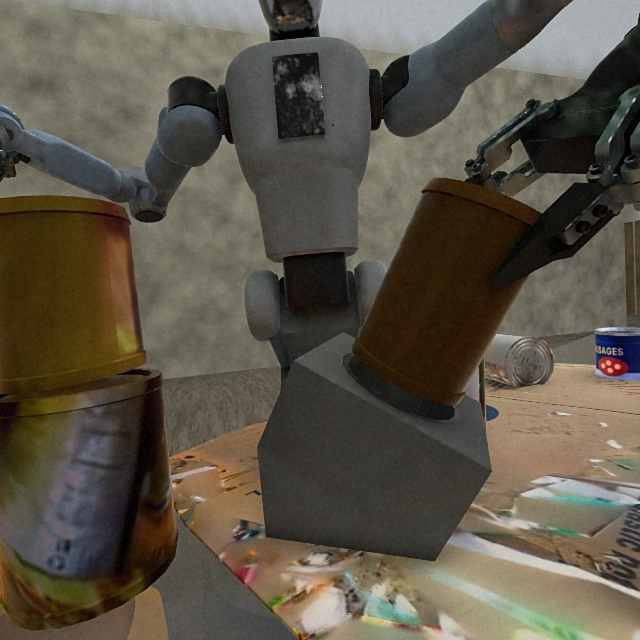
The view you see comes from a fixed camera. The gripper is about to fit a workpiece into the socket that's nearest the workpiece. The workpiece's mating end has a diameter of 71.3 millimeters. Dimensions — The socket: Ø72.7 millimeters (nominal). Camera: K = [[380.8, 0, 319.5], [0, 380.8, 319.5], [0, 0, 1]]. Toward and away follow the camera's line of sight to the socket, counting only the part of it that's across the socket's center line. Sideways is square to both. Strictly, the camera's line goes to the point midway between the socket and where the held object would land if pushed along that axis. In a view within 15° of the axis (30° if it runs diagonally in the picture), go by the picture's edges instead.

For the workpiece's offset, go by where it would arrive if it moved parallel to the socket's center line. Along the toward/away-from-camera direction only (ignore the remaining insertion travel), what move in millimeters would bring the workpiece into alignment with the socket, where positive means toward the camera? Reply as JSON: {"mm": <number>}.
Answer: {"mm": -9}
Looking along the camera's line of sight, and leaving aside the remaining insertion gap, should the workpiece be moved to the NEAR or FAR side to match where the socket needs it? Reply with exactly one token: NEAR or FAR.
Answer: FAR
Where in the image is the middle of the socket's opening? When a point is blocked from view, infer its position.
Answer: [400, 384]
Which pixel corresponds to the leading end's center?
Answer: [403, 372]
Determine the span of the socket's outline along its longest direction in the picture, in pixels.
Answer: 120
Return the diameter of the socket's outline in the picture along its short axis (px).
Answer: 37
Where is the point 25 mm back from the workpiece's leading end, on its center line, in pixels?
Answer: [422, 336]
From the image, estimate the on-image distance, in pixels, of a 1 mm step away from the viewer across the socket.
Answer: 0.5
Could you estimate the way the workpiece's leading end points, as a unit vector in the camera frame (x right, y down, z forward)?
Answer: [-0.38, 0.89, 0.24]
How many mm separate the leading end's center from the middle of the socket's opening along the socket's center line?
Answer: 11 mm
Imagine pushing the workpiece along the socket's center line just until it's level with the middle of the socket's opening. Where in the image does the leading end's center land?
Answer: [396, 387]
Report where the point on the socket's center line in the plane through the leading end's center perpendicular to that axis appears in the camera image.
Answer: [408, 370]
